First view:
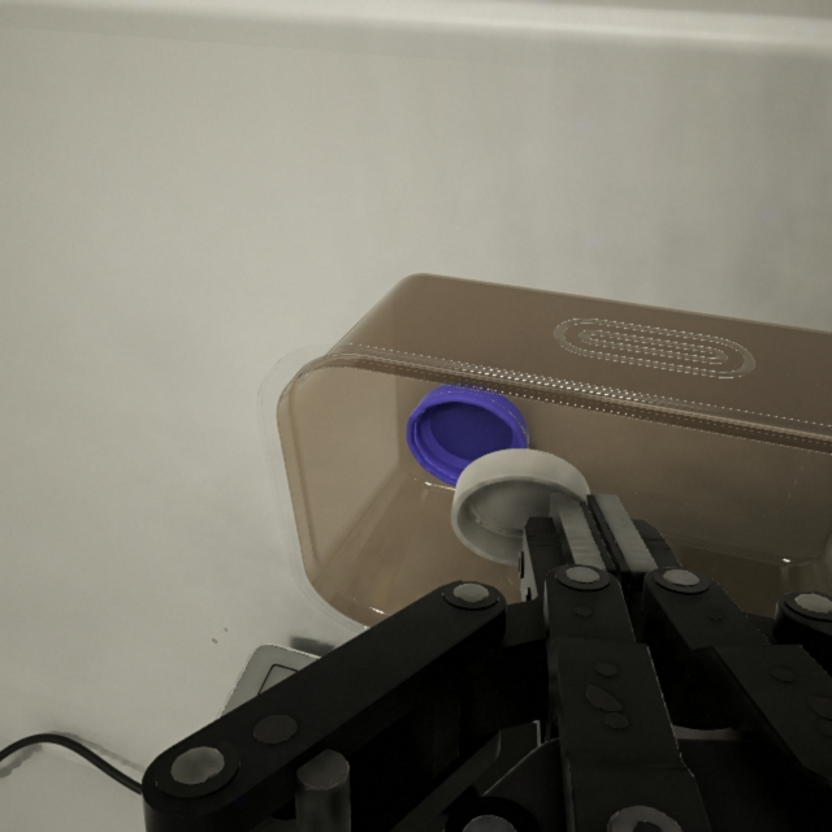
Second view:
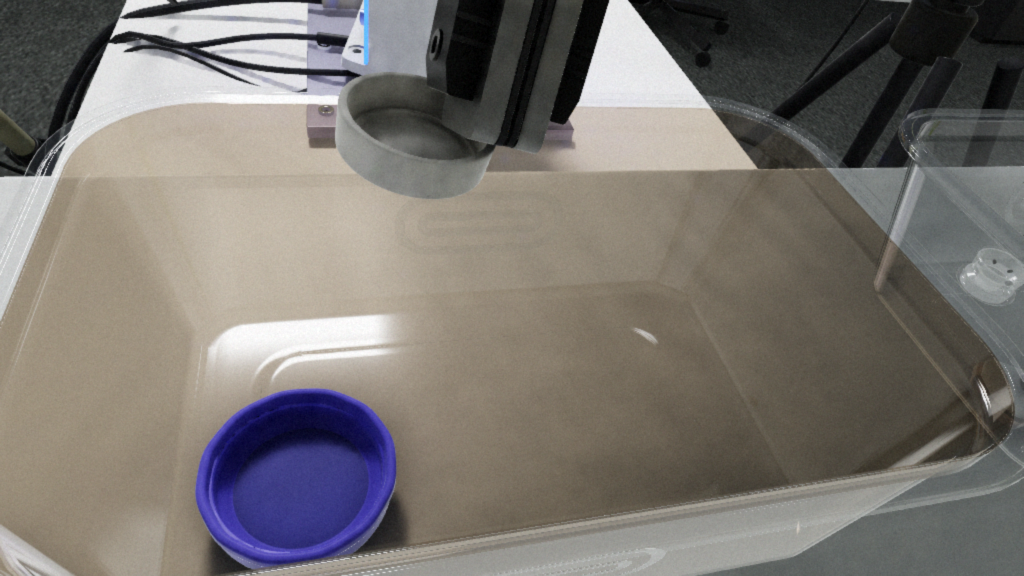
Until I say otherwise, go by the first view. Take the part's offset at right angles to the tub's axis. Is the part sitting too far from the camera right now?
No
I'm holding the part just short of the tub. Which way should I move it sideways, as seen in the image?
Right.
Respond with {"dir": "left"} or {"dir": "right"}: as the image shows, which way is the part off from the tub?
{"dir": "left"}
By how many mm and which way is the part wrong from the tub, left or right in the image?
19 mm left
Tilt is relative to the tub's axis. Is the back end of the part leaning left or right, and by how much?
Right, 10°
